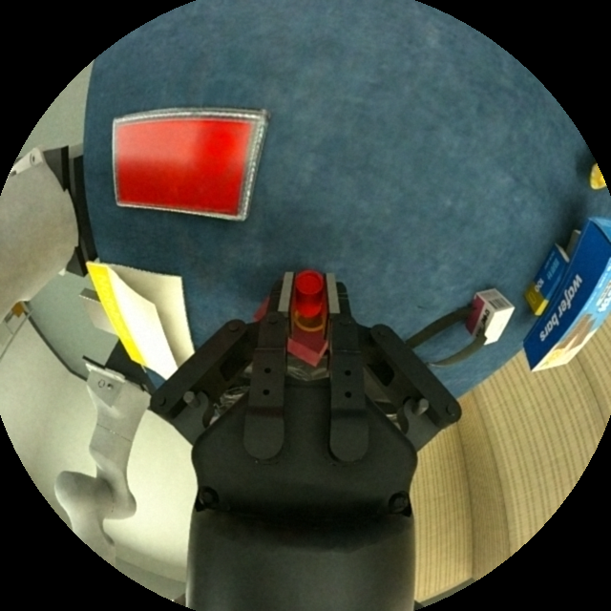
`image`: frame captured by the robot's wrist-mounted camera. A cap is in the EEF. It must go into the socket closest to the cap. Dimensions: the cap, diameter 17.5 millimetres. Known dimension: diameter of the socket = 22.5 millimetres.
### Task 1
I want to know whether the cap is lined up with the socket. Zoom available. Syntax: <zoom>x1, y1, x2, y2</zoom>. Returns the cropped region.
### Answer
<zoom>250, 250, 350, 350</zoom>
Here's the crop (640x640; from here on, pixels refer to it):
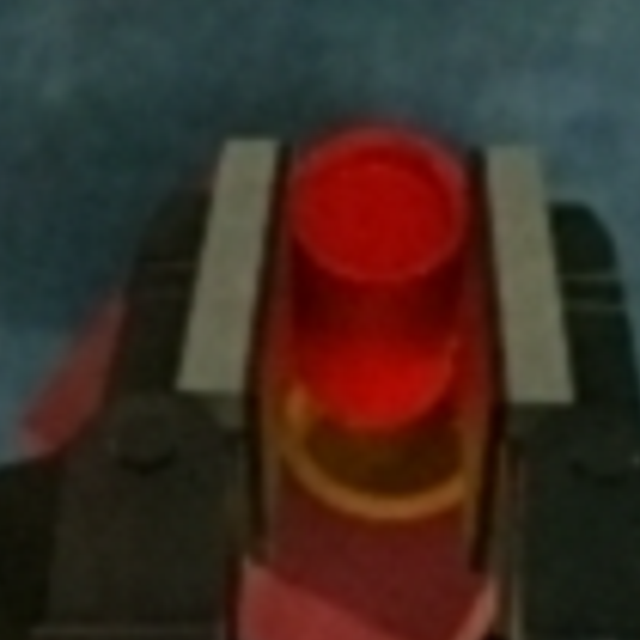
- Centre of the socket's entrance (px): (390, 408)
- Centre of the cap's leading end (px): (372, 358)
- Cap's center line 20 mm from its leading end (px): (376, 264)
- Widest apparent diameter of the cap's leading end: 155 px
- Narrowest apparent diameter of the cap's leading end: 136 px
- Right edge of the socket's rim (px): (487, 415)
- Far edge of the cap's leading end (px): (377, 292)
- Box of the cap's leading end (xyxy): [294, 292, 449, 429]
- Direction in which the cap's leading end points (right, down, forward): [-0.01, 0.47, 0.88]
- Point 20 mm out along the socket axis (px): (398, 324)
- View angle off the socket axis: 26°
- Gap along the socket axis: 6.6 mm
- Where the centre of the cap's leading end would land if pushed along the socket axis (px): (370, 385)
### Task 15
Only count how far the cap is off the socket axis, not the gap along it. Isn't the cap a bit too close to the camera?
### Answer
No
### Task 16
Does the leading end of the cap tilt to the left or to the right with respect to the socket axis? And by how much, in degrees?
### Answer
Right, 1°
